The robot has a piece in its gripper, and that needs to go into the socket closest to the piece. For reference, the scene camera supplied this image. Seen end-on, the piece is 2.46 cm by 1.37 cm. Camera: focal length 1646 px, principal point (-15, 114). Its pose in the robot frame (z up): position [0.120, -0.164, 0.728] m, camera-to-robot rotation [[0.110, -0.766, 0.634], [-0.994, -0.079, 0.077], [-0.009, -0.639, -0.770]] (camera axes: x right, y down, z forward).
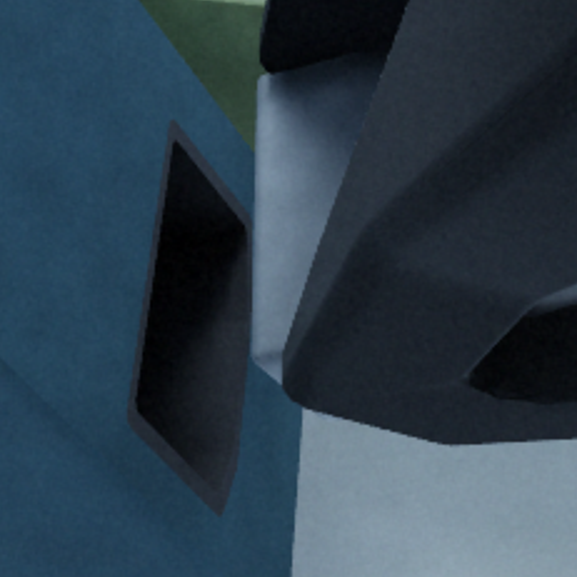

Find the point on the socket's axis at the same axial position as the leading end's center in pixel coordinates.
(292, 297)

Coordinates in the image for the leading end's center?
(289, 247)

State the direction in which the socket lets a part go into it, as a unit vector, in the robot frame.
[0.06, 0.84, -0.55]

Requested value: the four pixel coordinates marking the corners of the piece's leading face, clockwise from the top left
(253, 73), (325, 151), (326, 428), (246, 361)

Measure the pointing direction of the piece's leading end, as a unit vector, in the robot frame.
[0.07, 0.83, -0.55]

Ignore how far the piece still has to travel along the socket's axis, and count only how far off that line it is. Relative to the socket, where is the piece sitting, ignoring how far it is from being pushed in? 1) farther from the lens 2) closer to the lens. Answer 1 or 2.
1

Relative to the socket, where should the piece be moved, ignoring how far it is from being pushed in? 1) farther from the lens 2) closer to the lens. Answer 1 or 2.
2

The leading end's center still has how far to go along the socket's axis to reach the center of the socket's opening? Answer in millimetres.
8.0 mm

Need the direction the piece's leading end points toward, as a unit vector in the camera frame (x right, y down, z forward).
[-0.81, 0.23, 0.53]

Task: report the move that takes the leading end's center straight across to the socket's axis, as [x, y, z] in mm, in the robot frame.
[-3.9, -0.4, -1.0]

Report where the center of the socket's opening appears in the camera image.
(200, 315)

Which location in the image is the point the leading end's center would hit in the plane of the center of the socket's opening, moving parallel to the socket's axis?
(197, 267)

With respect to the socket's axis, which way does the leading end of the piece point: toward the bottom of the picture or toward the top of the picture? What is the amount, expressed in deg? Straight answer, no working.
0 deg

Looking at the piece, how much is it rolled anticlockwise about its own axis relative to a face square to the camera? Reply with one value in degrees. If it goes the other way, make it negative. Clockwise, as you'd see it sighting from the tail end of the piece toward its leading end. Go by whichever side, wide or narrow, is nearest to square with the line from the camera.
-31

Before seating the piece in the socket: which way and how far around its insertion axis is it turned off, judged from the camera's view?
counterclockwise 9°
